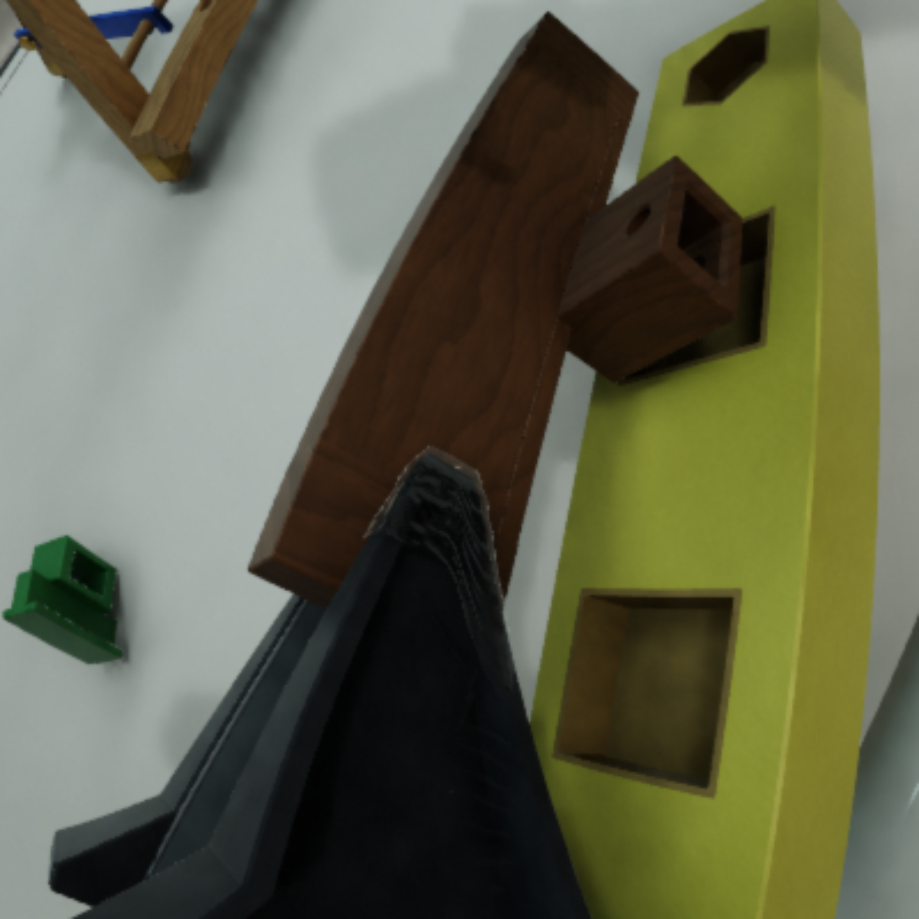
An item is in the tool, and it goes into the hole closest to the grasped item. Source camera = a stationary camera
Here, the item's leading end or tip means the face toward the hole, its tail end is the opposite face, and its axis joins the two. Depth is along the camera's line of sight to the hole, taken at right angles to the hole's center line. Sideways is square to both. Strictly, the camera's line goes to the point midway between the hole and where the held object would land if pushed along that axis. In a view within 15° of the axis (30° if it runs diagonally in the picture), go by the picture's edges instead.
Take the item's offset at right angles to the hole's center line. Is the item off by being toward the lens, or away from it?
Toward the lens, 4 mm.
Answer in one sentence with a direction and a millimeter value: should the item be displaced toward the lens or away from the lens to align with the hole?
It should be displaced 4 mm away from the lens.
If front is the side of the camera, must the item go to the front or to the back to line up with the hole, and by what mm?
To the back, 4 mm.
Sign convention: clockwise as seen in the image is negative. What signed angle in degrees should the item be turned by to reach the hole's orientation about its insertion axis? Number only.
-9
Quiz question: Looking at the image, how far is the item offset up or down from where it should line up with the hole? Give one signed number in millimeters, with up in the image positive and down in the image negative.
-3 mm
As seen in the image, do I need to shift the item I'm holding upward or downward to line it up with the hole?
upward
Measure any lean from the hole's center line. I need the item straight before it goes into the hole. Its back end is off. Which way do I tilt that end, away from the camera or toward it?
Toward the camera.
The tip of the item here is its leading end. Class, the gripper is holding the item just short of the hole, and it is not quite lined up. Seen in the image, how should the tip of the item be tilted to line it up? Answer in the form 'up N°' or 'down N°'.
up 2°
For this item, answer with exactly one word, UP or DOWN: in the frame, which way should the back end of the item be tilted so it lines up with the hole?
DOWN
